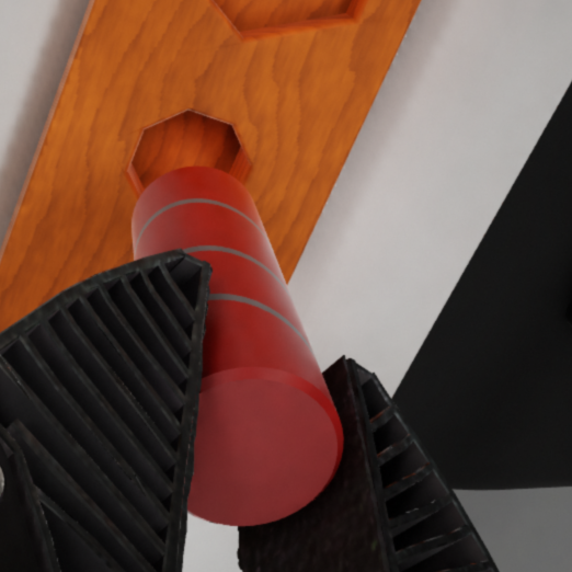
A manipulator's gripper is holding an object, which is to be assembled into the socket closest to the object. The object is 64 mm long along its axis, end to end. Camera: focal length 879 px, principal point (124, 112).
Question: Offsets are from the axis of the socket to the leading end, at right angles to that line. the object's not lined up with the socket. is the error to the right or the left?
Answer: to the left
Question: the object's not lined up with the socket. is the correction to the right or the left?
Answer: to the right
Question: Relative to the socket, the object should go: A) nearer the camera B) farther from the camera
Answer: B
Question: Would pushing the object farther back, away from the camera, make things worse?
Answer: No
